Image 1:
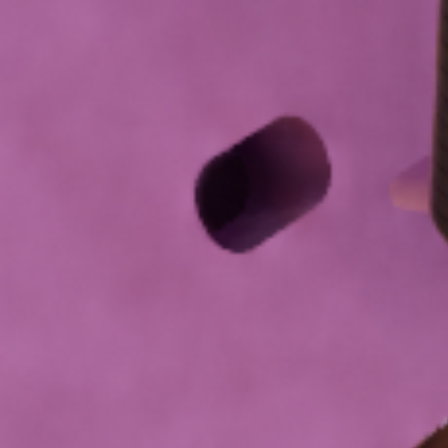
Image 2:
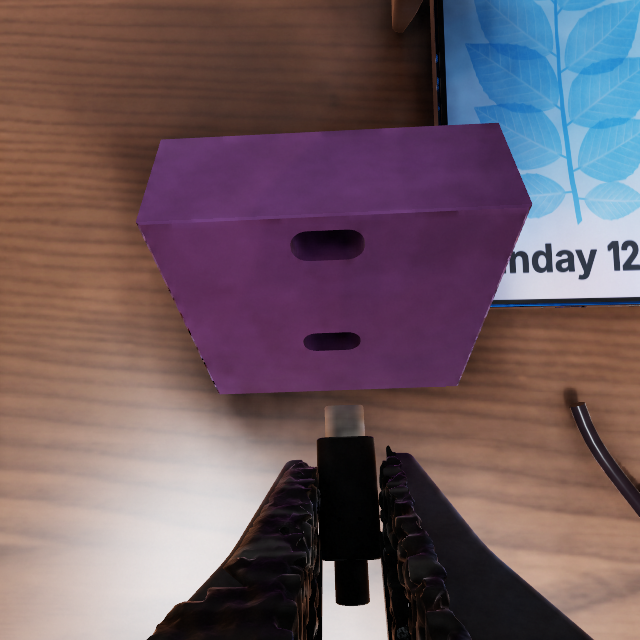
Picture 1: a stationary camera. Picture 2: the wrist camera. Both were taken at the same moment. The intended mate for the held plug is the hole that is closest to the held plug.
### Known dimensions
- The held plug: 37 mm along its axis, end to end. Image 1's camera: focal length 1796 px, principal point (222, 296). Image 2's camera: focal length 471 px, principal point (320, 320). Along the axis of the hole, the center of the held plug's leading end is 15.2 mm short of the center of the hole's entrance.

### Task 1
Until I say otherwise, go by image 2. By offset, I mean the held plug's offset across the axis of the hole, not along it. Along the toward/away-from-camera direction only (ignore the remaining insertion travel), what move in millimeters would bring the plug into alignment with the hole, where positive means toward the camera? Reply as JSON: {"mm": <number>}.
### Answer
{"mm": 1.9}

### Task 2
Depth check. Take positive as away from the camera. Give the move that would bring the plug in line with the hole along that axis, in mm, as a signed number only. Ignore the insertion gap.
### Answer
-1.9

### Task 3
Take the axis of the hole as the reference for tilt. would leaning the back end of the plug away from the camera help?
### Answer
no

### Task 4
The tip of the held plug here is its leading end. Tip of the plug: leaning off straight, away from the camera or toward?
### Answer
Toward

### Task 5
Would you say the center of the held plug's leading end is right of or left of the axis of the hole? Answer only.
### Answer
Right

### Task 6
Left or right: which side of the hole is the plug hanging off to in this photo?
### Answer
right

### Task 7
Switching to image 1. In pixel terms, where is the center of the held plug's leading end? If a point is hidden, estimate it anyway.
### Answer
(428, 170)

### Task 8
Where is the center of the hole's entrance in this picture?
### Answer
(264, 183)

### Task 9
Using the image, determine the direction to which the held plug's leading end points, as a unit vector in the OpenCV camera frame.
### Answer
[-0.66, -0.17, 0.73]

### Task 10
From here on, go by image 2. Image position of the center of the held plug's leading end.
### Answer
(343, 406)

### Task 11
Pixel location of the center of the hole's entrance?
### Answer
(331, 341)

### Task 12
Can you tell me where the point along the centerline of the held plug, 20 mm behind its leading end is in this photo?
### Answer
(348, 507)

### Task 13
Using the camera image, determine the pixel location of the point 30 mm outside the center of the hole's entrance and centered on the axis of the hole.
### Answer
(336, 473)

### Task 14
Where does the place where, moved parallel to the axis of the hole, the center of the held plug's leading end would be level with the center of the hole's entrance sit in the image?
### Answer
(340, 345)

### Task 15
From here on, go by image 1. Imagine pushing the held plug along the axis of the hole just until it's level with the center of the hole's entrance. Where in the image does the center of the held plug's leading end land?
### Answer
(293, 193)

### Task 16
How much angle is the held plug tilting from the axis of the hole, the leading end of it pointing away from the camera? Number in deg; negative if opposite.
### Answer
-5

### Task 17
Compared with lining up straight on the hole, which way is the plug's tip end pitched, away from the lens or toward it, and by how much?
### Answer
Toward the lens, 5°
